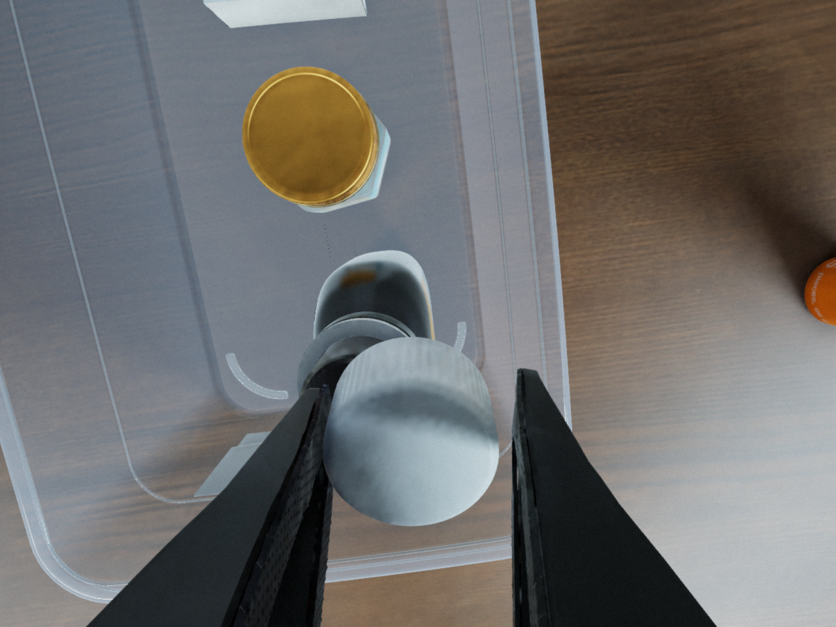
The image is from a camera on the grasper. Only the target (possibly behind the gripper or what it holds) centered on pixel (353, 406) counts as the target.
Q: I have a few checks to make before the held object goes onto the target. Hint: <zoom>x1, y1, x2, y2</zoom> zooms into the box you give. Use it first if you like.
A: <zoom>250, 220, 620, 590</zoom>
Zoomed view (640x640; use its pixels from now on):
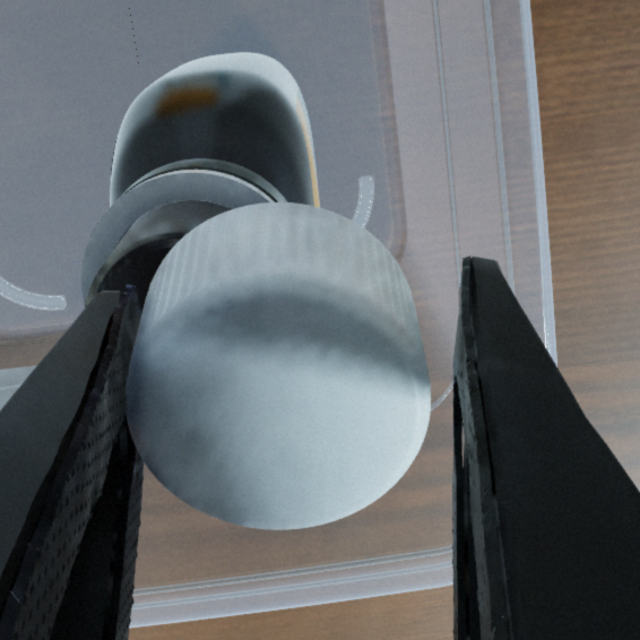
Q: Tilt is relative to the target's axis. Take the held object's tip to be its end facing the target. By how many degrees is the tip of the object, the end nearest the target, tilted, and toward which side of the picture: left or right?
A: 4° to the left
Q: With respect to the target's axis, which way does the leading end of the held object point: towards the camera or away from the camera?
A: Towards
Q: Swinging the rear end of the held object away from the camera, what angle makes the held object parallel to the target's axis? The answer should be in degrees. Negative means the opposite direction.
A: -12
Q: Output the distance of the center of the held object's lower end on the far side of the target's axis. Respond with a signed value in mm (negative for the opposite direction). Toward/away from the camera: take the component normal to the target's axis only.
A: -4.1
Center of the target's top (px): [178, 322]
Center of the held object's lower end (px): [279, 324]
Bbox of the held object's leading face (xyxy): [144, 202, 414, 433]
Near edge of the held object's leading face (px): [313, 204]
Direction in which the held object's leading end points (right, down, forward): [0.00, -0.38, 0.93]
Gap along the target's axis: 4.0 mm
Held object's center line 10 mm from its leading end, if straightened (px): [276, 357]
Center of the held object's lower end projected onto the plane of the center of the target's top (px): [280, 312]
